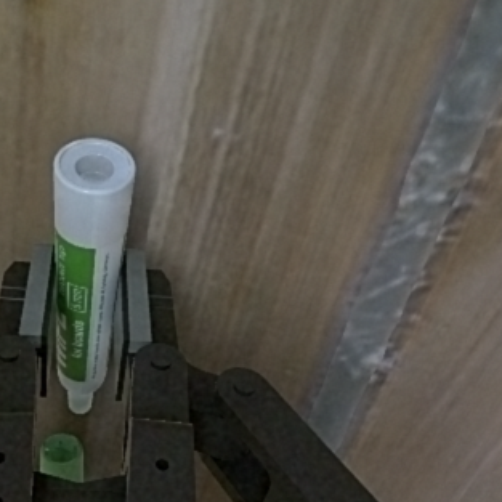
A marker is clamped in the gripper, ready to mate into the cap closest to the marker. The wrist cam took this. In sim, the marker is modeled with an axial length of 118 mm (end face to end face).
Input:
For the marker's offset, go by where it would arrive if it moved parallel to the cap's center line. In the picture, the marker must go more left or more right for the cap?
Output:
More left
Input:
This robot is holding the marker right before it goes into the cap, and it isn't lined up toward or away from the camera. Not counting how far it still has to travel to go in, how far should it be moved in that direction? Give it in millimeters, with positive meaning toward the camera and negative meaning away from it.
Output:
+4.4 mm
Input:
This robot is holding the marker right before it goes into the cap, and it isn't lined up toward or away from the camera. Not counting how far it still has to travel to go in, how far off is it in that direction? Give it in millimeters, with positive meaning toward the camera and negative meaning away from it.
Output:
-4.4 mm
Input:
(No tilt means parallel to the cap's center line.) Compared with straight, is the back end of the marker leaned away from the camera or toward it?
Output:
Toward the camera
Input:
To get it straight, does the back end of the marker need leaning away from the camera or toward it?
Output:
Away from the camera
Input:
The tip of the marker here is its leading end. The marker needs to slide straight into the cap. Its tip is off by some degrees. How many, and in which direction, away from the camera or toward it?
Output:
18 degrees, away from the camera.
